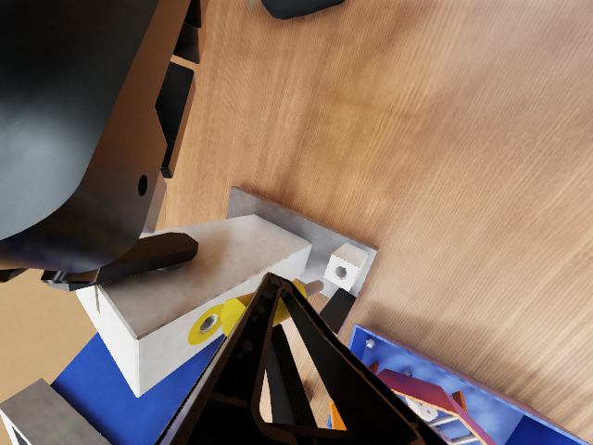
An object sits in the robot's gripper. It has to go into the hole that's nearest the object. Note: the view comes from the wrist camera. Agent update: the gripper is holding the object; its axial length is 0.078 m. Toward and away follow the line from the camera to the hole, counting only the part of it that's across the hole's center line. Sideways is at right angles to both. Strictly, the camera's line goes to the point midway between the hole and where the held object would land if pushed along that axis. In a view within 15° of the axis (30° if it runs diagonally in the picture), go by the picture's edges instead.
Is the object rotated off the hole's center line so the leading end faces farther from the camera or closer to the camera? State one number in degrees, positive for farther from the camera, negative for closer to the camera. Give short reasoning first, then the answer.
Leading end at (321, 284)
50 mm back along its center line: (279, 302)
If it were straight, that would be at (280, 326)
The difference has a component of 12.9 px closer to the camera
At about 1.41 px/mm, that's 12.9 / 1.41 = 9.1 mm
Its back end leans asin(9.1 / 50) = 10° that way, so its leading end points farther from the camera
=> 10
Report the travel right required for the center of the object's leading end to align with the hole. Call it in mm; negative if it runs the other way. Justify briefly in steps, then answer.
Leading end at (321, 284), hole at (340, 272)
Gap along the axis ≈ 28.2 mm
Pushed straight in, it lands at (335, 270)
Its miss has a component of 5.3 px left
Scale that way ≈ 1.26 px/mm
Offset = 5.3 / 1.26 = 4.2 mm
=> 4.2
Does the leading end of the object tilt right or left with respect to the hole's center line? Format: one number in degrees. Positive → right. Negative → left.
9
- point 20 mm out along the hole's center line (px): (331, 282)
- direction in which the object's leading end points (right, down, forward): [0.53, 0.10, 0.84]
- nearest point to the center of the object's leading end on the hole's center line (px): (326, 287)
